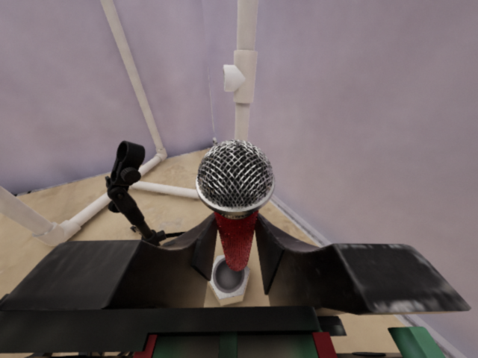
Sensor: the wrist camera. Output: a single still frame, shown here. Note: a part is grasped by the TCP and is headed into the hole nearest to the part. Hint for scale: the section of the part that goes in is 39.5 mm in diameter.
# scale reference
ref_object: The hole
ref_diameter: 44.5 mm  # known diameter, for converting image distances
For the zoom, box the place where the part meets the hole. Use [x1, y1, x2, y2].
[180, 210, 300, 330]
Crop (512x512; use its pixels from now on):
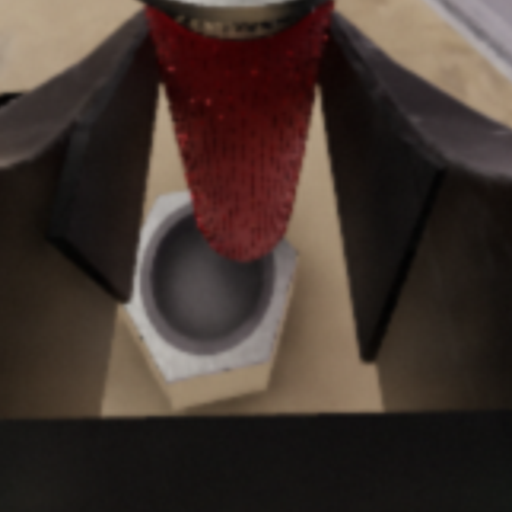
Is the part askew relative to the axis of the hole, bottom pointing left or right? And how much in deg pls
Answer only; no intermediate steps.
1° right
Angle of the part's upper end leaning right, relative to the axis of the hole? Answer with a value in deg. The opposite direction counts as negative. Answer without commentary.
-1
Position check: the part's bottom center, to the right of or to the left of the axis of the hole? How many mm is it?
15.3 mm right
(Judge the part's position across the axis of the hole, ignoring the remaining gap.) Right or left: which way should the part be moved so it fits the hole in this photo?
left
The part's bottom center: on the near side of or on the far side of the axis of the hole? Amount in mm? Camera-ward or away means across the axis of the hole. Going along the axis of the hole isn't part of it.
19.4 mm to the far side
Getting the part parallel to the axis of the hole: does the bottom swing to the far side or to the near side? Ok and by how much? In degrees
9° to the near side
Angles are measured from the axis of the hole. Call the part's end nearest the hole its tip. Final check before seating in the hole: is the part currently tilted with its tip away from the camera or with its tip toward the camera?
It is tilted with its tip 9° away from the camera.
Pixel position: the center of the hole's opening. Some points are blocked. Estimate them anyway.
(207, 270)
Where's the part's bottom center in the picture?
(243, 207)
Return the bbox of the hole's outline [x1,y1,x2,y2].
[150, 209, 264, 340]
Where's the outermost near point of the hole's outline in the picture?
(208, 340)
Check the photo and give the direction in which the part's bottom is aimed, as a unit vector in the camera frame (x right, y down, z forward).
[0.00, 0.68, 0.73]
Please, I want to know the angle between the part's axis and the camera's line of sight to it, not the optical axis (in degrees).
13
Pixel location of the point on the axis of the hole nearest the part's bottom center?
(207, 263)
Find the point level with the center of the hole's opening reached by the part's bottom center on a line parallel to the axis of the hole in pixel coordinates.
(243, 214)
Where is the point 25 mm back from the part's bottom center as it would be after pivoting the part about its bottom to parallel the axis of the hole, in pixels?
(243, 178)
